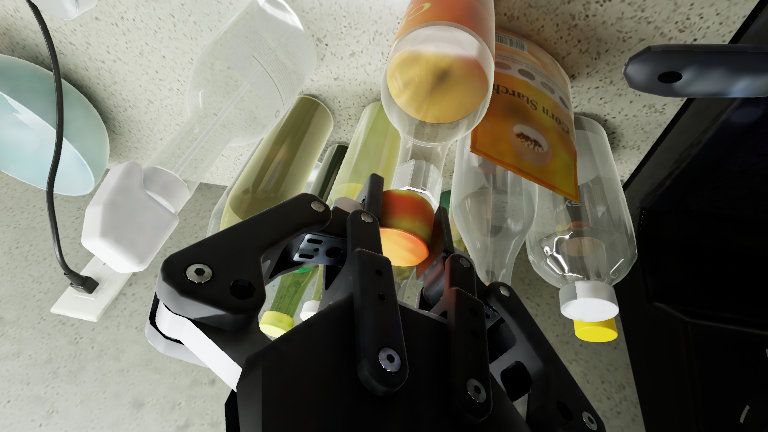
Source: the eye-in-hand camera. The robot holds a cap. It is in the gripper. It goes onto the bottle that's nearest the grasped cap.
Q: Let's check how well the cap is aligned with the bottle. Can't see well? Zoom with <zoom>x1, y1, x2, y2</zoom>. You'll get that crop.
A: <zoom>350, 170, 480, 300</zoom>
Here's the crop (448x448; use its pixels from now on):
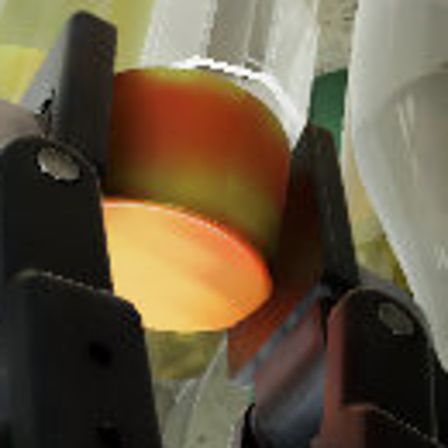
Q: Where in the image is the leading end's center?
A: (182, 136)
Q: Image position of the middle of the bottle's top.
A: (213, 121)
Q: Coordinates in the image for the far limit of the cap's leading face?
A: (170, 197)
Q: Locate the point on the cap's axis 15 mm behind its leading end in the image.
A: (161, 223)
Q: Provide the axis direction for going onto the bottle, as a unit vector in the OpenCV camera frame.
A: [0.20, -0.77, 0.61]
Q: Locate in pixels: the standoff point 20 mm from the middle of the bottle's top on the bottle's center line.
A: (190, 236)
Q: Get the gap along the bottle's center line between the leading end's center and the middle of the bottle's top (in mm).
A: 3
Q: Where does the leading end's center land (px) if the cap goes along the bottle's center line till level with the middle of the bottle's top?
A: (185, 122)
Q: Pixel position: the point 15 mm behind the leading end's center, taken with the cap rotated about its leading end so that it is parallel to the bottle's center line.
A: (163, 221)
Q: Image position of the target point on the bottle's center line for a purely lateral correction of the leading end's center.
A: (211, 134)
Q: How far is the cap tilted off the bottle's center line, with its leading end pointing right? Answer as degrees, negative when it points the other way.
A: +0.9
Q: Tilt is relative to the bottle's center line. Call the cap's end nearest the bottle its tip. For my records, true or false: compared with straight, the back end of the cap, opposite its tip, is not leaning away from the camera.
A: False
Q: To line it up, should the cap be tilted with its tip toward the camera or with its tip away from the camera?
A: Tilt it 2.2° with its tip away from the camera.
